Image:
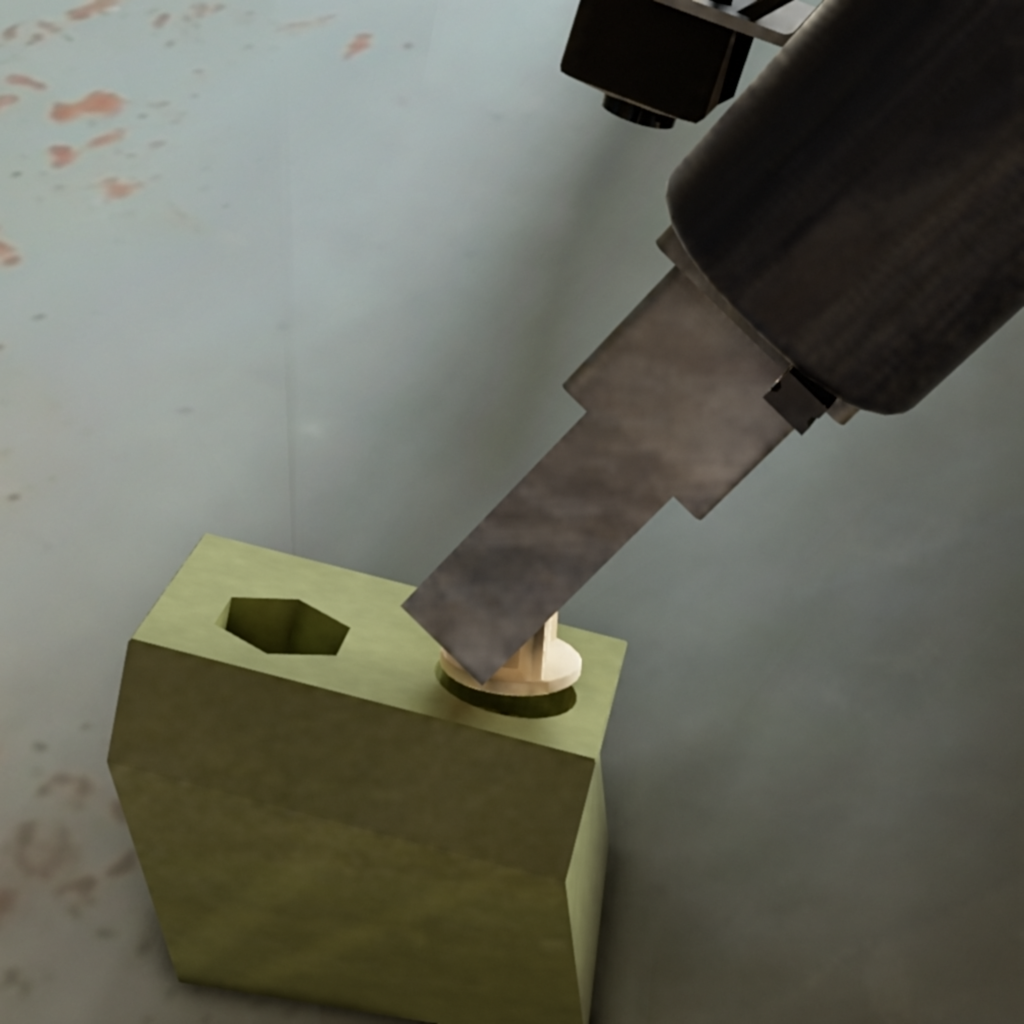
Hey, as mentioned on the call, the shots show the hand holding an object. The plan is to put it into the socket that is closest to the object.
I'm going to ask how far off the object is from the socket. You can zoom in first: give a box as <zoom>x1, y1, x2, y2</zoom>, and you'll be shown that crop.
<zoom>330, 540, 600, 810</zoom>
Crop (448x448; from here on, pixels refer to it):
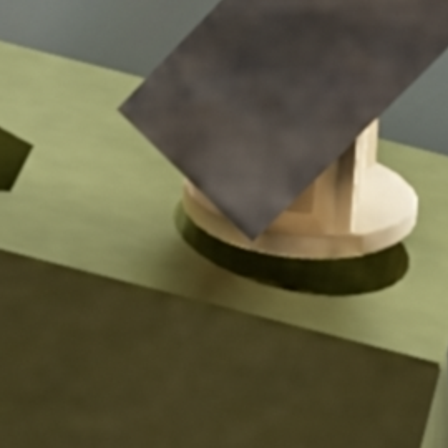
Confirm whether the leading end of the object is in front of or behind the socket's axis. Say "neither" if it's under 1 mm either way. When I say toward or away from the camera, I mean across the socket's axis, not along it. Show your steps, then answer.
Leading end at [298, 211], socket at [291, 238]
Gap along the axis ≈ 4.8 mm
Pushed straight in, it lands at [288, 253]
Its miss has a component of 15.6 px toward the viewer
Scale that way ≈ 4.13 px/mm
Offset = 15.6 / 4.13 = 3.8 mm
So: in front
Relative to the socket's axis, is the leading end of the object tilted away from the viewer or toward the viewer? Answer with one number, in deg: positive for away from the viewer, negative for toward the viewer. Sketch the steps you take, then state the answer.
If it were straight, the object would be seen about 65° from end-on
It's seen about 67° from end-on
Its back end leans 67 - 65 = 2° away from the viewer, so its leading end points toward the viewer
So: -2
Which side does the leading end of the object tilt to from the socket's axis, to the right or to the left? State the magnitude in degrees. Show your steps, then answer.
Leading end at [298, 211]
10 mm back along its center line: [306, 121]
If it were straight, that would be at [319, 124]
The difference has a component of 12.8 px to the left
At about 9.89 px/mm, that's 12.8 / 9.89 = 1.3 mm
Its back end leans asin(1.3 / 10) = 7° that way, so its leading end points to the right
So: 7° right
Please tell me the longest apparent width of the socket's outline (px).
241
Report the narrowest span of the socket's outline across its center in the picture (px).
102
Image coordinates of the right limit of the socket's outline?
[409, 266]
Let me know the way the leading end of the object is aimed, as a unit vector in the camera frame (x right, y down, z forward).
[-0.08, 0.94, 0.34]
